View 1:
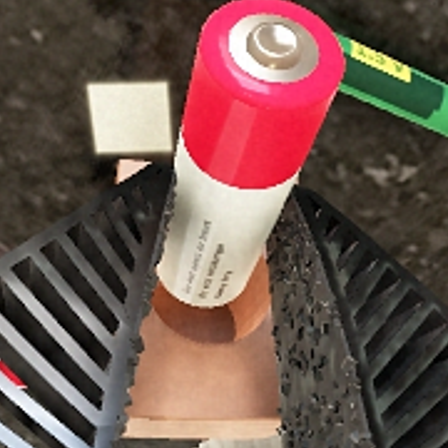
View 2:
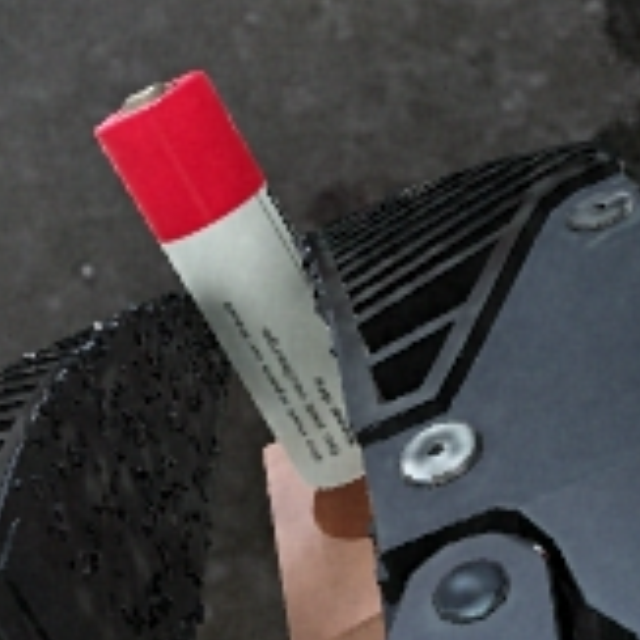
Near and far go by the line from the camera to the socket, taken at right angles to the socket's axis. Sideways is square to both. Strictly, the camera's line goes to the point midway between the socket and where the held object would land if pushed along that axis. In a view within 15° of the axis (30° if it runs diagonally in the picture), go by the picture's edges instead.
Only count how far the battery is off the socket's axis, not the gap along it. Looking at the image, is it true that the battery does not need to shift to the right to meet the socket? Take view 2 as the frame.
No

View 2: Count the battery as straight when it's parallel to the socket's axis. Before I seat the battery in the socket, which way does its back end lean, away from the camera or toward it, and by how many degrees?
Away from the camera, by 6 degrees.

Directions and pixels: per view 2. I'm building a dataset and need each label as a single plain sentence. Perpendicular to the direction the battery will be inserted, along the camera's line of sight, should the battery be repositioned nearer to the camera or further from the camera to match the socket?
It should be repositioned nearer to the camera.
